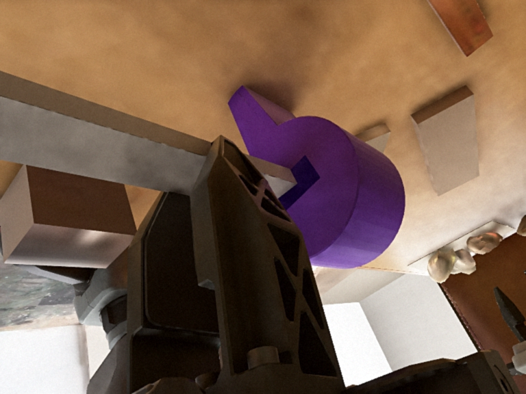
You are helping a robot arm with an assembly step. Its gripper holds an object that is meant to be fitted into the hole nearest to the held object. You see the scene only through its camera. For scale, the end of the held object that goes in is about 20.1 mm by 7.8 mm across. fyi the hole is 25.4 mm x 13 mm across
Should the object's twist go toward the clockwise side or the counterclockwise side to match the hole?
counterclockwise

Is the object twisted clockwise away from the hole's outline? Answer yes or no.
Yes

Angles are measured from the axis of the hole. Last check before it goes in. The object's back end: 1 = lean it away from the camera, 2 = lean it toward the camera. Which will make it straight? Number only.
1

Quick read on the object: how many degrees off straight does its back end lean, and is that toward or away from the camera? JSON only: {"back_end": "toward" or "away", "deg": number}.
{"back_end": "toward", "deg": 4}

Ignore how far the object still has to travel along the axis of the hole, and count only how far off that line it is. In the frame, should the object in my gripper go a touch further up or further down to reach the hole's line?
up

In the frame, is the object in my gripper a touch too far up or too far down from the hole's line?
down

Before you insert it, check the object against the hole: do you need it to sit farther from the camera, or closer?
Closer

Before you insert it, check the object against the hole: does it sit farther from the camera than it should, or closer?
Farther
